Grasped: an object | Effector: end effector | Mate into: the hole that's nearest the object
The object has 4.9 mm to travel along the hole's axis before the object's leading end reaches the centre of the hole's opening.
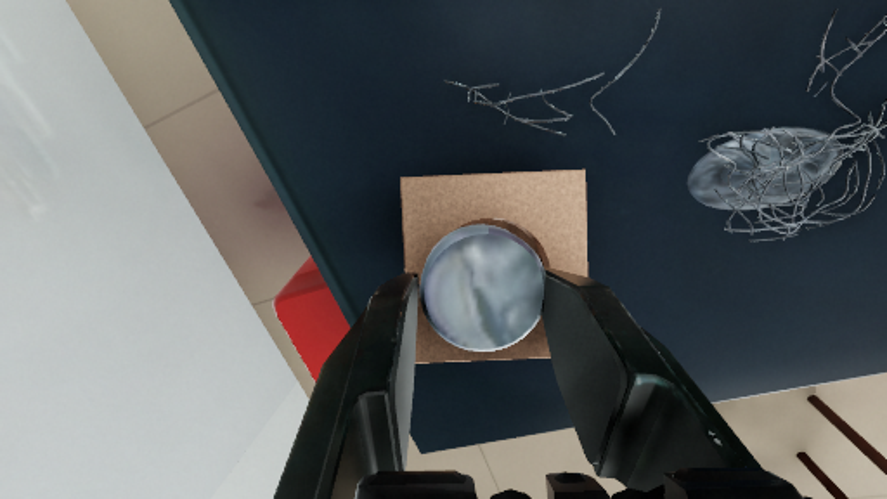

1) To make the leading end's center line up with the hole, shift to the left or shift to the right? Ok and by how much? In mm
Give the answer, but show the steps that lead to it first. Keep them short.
Leading end at (479, 281), hole at (490, 278)
Gap along the axis ≈ 4.9 mm
Pushed straight in, it lands at (478, 279)
Its miss has a component of 12.8 px to the left
Scale that way ≈ 2.99 px/mm
Offset = 12.8 / 2.99 = 4.3 mm
Answer: 4.3 mm right
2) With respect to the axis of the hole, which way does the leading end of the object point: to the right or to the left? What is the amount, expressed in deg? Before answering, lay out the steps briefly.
Leading end at (479, 281)
10 mm back along its center line: (482, 289)
If it were straight, that would be at (483, 286)
The difference has a component of 0.1 px to the left
At about 3.44 px/mm, that's 0.1 / 3.44 = 0.0 mm
Its rear end leans asin(0.0 / 10) = 0° that way
Answer: 0°
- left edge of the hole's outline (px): (430, 278)
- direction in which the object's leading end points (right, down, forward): [0.00, -0.17, 0.99]
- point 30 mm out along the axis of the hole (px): (507, 294)
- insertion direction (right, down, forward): [0.00, -0.05, 1.00]
